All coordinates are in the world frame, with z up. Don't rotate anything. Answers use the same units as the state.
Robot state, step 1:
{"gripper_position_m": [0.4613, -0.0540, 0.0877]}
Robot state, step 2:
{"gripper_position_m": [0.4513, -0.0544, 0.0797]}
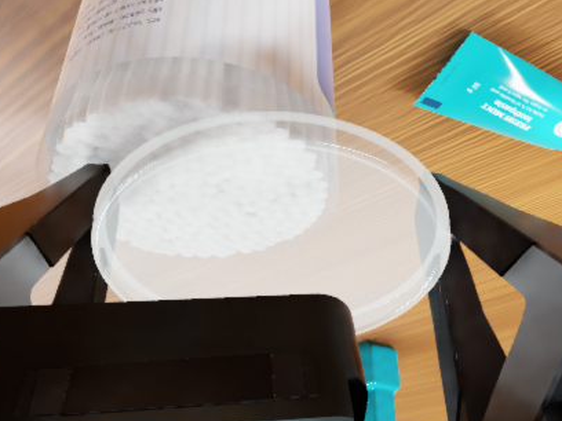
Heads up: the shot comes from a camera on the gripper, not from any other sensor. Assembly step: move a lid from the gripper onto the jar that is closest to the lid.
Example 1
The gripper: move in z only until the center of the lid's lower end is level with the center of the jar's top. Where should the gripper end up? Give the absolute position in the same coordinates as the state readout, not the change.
[0.4513, -0.0544, 0.0628]
